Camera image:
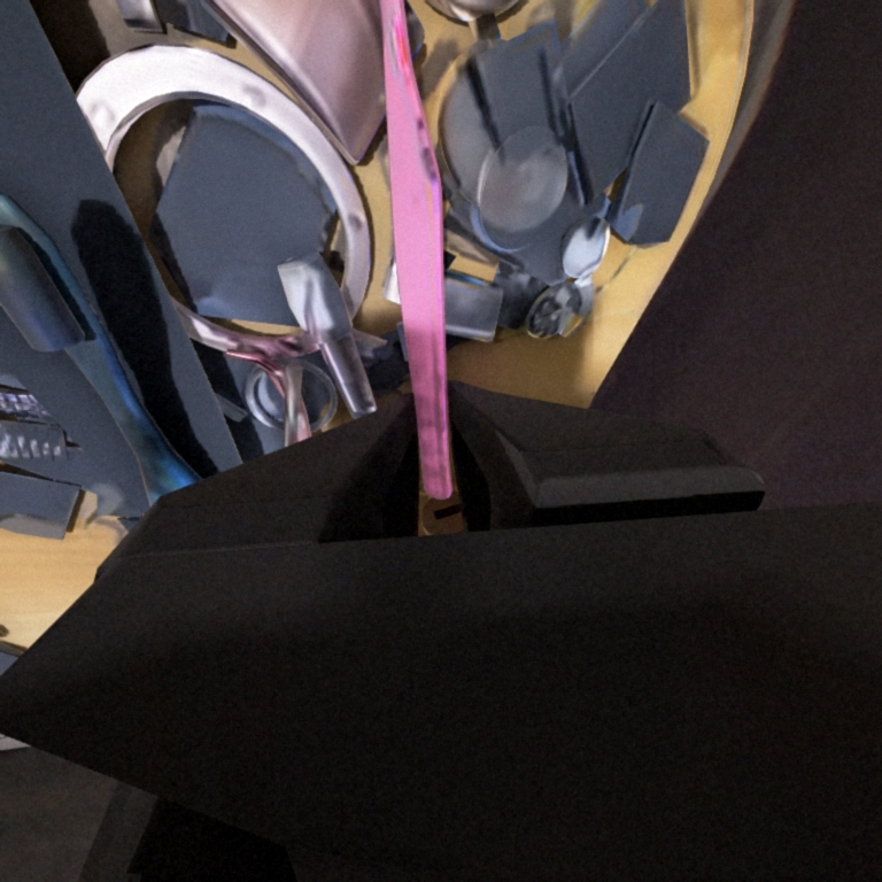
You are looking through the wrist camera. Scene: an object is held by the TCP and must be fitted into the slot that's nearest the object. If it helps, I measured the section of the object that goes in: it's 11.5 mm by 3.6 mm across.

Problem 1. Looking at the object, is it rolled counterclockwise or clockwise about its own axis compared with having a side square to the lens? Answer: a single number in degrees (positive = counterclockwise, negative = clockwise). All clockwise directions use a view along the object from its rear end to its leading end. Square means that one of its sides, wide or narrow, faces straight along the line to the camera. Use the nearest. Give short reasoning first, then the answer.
Across its leading end, its midline runs from x=428, y=494 to x=446, y=499
Square to the camera, that would run from x=428, y=498 to x=447, y=496
So it's rolled about 26° clockwise
Answer: -26
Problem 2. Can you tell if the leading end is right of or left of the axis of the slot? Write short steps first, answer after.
Leading end at x=437, y=497, slot at x=447, y=511
Gap along the axis ≈ 9.8 mm
Pushed straight in, it lands at x=443, y=512
Its miss has a component of 4.3 px left
Scale that way ≈ 2.43 px/mm
Offset = 4.3 / 2.43 = 1.8 mm
Answer: Left
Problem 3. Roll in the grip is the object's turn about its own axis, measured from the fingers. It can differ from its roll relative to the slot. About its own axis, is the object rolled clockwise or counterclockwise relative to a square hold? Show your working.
Across its leading end, its midline runs from x=428, y=494 to x=446, y=499
Square in the fingers, that would run from x=428, y=497 to x=447, y=496
So it's rolled about 25° clockwise
Answer: Clockwise
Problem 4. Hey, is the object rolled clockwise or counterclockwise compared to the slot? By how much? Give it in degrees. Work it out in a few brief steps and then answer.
Across its leading end, its midline runs from x=428, y=494 to x=446, y=499
Matched to the slot, that would run from x=428, y=499 to x=446, y=495
So it's rolled about 34° clockwise
Answer: Clockwise, 34°
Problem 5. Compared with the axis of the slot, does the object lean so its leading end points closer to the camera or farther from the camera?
Farther
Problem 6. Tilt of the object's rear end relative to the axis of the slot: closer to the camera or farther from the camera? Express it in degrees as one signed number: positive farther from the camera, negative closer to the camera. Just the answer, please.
-4
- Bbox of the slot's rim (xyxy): [432, 504, 463, 519]
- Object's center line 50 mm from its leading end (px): x=429, y=385
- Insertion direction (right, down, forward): [0.24, 0.76, 0.60]
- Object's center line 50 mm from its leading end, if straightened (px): x=396, y=388
